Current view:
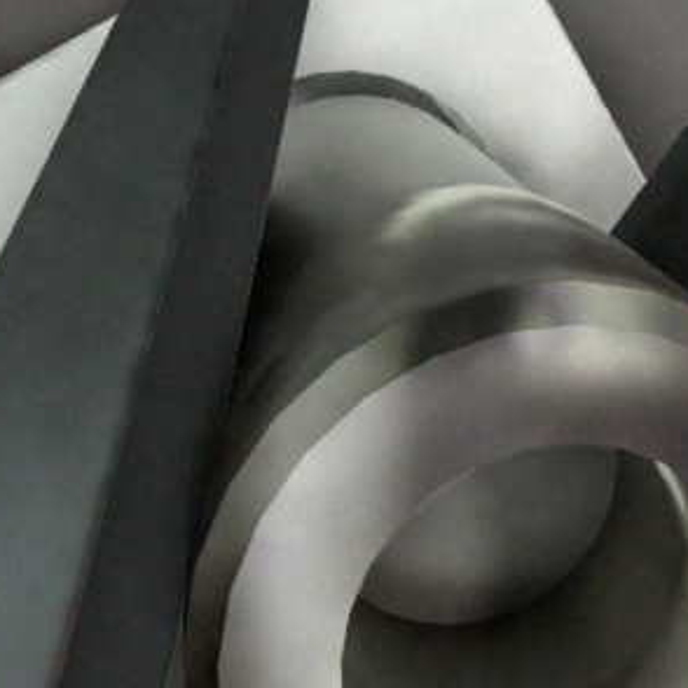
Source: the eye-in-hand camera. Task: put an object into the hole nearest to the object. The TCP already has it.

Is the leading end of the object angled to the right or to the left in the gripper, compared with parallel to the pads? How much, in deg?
0 degrees

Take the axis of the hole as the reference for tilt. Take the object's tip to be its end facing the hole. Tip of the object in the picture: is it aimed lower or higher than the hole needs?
higher

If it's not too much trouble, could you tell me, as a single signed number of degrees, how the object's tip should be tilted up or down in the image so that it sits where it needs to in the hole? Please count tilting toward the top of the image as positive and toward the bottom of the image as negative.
-3°

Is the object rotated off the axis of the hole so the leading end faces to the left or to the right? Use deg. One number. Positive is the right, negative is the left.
-3
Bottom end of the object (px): [353, 246]
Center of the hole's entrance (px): [344, 242]
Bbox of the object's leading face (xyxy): [200, 96, 501, 393]
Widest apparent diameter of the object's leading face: 308 px
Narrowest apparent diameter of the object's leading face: 294 px
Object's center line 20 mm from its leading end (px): [411, 353]
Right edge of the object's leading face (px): [502, 241]

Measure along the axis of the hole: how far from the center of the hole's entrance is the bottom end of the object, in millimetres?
Can't tell exactly from nearly end-on: about 0 to 9 mm. A look from the side would help.
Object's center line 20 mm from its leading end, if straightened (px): [392, 331]
